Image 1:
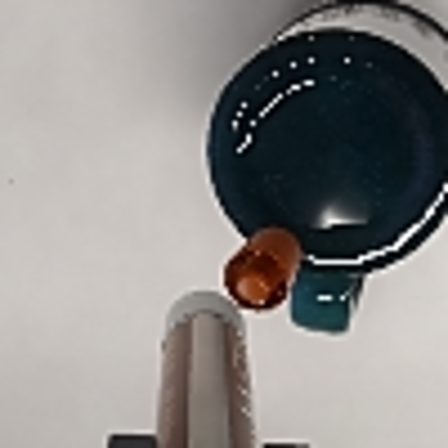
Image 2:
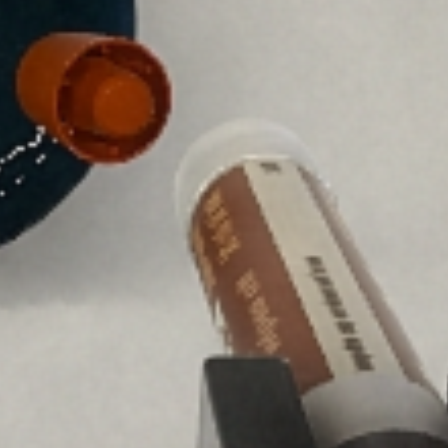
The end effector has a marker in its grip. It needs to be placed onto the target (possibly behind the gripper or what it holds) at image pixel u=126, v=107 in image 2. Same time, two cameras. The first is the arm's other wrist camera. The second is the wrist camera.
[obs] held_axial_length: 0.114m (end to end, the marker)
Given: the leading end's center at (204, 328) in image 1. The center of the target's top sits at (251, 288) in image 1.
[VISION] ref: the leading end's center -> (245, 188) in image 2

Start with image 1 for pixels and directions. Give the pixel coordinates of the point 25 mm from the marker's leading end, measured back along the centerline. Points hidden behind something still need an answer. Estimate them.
(204, 370)
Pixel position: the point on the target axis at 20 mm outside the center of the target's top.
(231, 319)
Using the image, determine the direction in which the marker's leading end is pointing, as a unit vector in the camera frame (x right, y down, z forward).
[0.02, -0.22, 0.97]
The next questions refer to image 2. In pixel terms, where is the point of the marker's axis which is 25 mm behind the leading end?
(273, 254)
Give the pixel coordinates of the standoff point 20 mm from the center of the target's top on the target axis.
(180, 128)
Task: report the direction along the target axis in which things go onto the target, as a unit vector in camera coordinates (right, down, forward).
[-0.30, -0.27, 0.91]
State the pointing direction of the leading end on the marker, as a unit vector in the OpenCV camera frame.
[-0.02, -0.39, 0.92]
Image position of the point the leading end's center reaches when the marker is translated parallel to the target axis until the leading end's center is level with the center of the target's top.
(137, 142)
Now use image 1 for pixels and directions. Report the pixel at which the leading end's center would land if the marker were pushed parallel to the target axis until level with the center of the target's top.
(246, 269)
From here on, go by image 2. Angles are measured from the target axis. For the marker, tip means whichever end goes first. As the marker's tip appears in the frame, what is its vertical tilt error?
Tip tilted up
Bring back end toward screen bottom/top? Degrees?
Toward screen top, 12°
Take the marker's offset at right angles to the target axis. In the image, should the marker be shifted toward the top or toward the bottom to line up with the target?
Toward the top
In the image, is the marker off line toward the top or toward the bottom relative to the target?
Toward the bottom
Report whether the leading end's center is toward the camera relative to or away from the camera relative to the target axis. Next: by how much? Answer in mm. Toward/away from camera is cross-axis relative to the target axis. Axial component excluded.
3.5 mm away
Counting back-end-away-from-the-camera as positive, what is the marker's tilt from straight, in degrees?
-13 degrees
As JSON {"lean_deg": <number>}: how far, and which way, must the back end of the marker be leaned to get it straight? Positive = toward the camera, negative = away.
{"lean_deg": -13}
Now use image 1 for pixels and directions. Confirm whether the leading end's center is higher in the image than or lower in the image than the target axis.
higher
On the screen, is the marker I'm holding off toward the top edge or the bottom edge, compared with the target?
top
